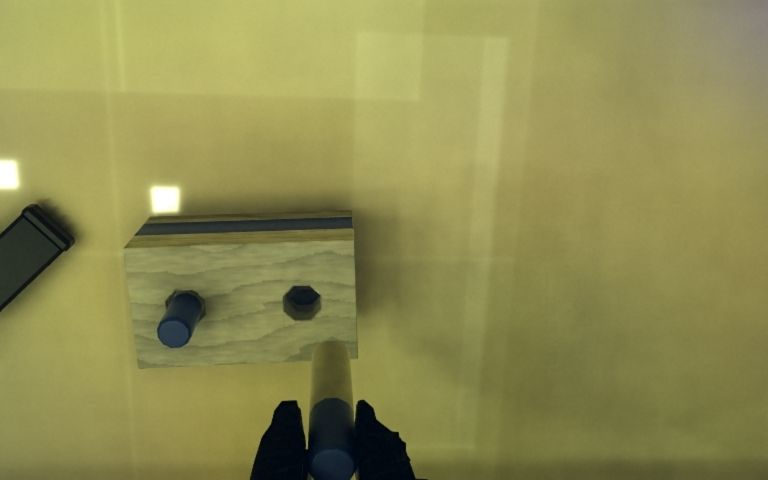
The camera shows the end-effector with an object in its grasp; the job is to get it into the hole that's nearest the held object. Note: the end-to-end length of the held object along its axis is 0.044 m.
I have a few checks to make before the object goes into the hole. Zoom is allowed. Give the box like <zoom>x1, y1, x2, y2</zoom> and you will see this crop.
<zoom>240, 240, 450, 450</zoom>
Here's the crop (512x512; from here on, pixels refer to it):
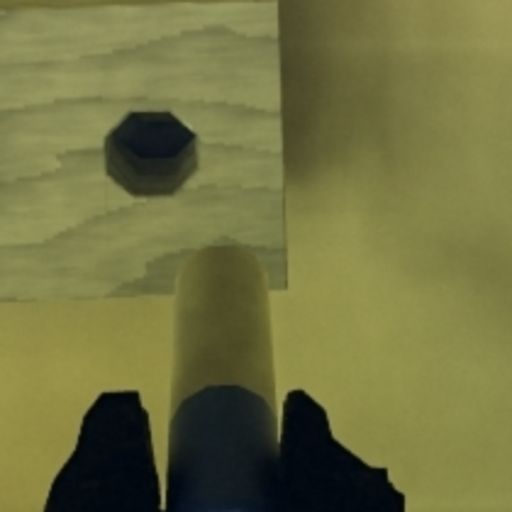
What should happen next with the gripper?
Shift the object 7.9 mm to the left and 2.6 mm further from the camera. Then push it straight in.
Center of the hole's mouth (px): (152,154)
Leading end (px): (222,286)
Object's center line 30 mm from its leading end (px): (224,453)
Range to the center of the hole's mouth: 21.1 cm
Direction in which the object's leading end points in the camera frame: [-0.07, -0.29, 0.95]
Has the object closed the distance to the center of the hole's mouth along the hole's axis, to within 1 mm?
No
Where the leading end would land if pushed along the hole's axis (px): (222,136)
